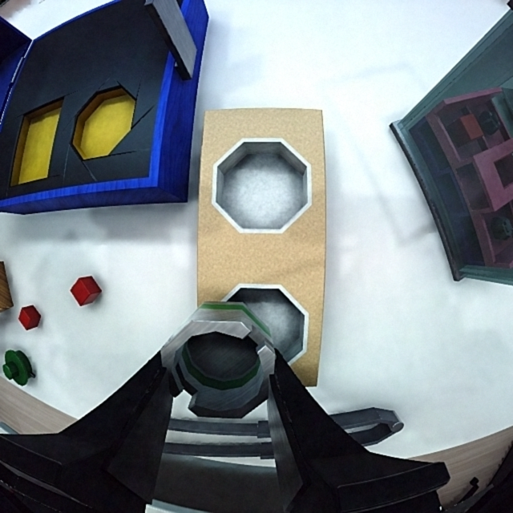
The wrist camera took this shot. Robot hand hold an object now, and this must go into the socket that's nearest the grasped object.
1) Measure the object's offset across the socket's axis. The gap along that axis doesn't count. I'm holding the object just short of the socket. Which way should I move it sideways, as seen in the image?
Right.

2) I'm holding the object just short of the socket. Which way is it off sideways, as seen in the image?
Left.

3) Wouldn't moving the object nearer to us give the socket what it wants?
Yes

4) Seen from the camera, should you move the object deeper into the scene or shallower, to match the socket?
Shallower

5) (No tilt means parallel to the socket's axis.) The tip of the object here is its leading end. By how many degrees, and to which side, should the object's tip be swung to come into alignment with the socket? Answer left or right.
5 degrees, right

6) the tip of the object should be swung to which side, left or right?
right

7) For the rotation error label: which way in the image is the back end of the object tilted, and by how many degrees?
Right, 5°
